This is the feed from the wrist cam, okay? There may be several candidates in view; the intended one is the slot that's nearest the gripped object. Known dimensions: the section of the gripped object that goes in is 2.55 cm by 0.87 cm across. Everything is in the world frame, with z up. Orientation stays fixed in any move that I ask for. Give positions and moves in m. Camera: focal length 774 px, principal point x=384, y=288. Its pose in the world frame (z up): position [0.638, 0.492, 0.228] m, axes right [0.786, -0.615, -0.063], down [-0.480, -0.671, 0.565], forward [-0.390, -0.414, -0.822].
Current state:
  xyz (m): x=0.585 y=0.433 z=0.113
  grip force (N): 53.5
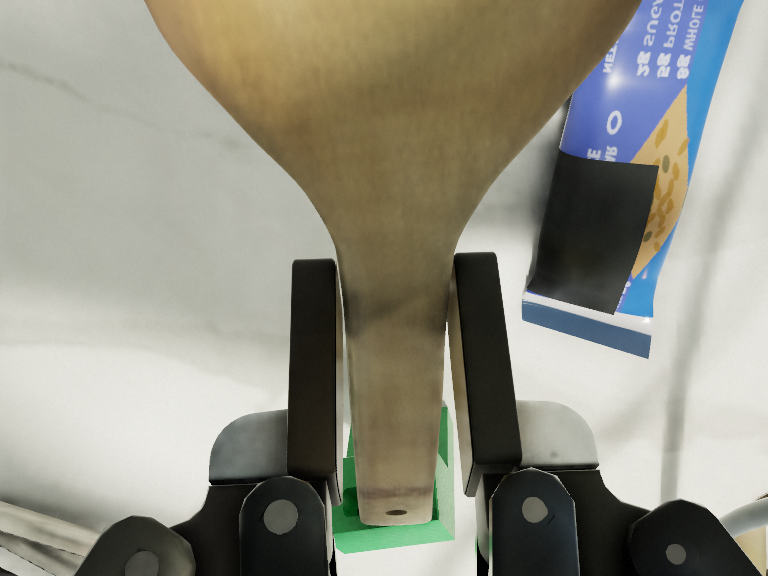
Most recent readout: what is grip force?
53.5 N
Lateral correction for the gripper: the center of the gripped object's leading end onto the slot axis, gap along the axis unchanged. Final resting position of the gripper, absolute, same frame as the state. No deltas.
x=0.580 y=0.438 z=0.106
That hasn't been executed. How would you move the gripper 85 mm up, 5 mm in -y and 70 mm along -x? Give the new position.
x=0.515 y=0.428 z=0.198
